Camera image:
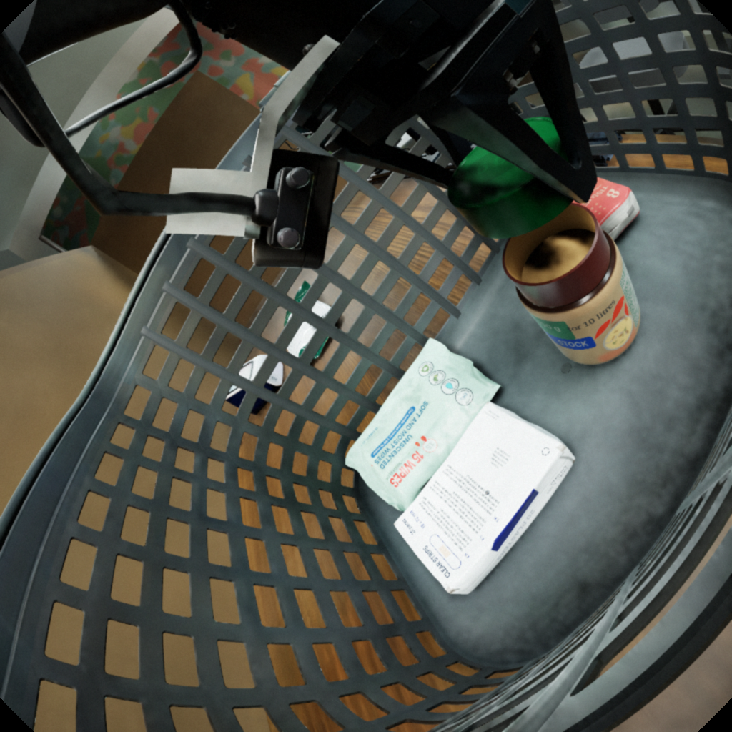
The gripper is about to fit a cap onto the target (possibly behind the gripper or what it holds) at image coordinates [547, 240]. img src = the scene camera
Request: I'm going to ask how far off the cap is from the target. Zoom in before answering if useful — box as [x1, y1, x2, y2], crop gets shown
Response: [420, 130, 680, 390]
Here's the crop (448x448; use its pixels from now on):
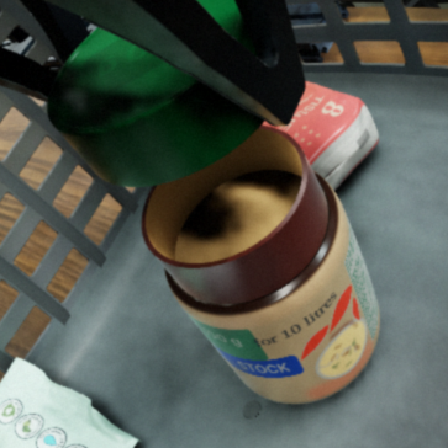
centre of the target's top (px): (220, 190)
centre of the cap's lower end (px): (180, 100)
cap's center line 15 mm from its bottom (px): (151, 62)
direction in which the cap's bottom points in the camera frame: [0.74, 0.44, 0.51]
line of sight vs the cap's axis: 60 degrees
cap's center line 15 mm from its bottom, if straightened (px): (150, 62)
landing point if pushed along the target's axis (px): (229, 170)
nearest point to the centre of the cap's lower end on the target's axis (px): (169, 121)
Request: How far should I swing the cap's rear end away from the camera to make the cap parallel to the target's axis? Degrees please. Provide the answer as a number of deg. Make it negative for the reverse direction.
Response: 1
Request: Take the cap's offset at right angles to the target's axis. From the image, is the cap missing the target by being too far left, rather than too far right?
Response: No
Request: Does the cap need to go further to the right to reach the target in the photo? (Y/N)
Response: N
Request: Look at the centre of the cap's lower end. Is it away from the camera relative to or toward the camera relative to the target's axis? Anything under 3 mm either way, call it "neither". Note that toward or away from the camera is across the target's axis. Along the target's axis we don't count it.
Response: away
